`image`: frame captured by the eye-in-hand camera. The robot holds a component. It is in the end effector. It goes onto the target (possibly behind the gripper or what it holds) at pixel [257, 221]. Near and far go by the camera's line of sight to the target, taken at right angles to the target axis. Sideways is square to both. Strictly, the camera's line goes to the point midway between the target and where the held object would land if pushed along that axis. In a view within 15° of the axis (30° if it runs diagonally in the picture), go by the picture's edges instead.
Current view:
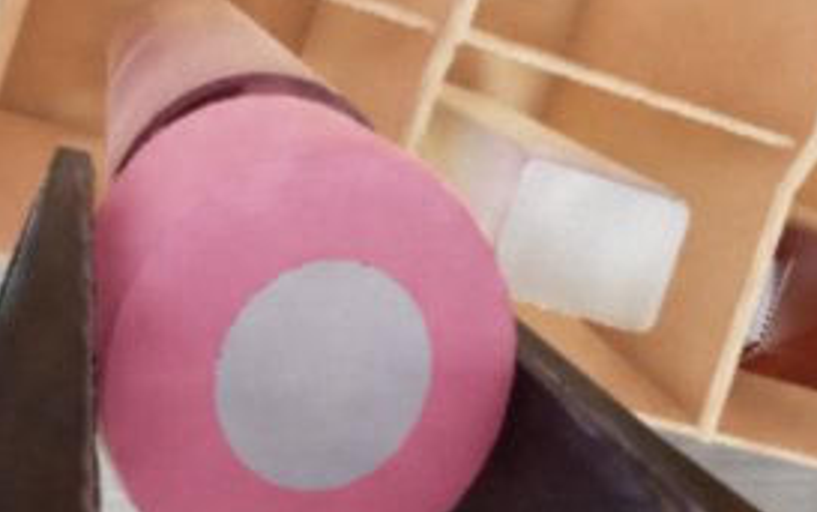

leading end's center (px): [260, 269]
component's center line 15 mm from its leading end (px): [295, 325]
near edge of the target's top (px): [198, 84]
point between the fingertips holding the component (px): [279, 194]
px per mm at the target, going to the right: 7.4
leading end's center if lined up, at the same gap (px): [268, 246]
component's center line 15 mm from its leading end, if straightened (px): [286, 333]
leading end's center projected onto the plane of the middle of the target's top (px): [249, 242]
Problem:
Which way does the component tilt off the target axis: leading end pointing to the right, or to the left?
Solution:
left
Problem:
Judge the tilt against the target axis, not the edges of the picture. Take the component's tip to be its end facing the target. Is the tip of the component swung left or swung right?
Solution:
It's swung left.
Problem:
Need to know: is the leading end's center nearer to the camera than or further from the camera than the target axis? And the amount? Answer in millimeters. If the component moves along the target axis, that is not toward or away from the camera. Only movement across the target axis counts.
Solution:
2.2 mm further
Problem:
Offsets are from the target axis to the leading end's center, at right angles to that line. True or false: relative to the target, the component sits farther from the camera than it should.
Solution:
True
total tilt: 4.9 deg
